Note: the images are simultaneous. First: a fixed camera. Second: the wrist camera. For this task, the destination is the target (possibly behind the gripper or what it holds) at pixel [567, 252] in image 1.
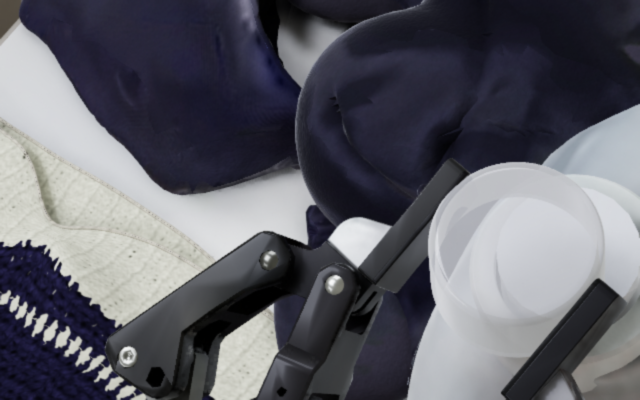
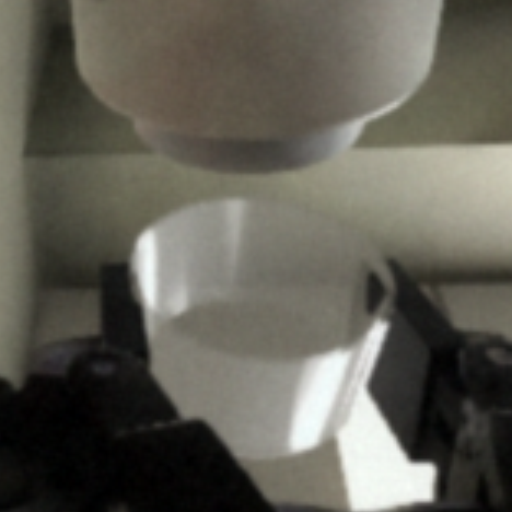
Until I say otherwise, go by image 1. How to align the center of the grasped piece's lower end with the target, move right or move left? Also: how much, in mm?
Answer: 15 mm right
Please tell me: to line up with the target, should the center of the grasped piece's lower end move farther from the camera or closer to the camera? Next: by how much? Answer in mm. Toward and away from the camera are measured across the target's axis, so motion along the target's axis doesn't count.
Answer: 11 mm farther
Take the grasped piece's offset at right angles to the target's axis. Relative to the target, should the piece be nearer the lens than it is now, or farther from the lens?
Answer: Farther
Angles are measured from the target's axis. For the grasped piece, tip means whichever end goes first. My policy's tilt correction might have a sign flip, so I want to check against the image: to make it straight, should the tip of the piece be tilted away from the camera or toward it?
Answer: The tip should be tilted toward the camera.
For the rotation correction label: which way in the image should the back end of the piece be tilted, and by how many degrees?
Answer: Left, 3°
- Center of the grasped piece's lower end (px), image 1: [517, 273]
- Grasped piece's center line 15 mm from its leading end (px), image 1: [516, 255]
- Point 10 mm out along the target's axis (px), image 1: [566, 239]
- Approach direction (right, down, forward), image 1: [0.20, 0.38, 0.90]
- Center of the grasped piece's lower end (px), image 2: [260, 270]
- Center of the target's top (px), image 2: [246, 115]
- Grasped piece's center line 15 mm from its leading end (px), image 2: [251, 332]
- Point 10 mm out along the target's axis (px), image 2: [244, 164]
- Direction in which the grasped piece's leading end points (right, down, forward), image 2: [0.00, -0.76, -0.65]
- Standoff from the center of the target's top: 21 mm
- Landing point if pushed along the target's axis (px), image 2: [267, 168]
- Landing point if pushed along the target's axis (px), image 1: [523, 298]
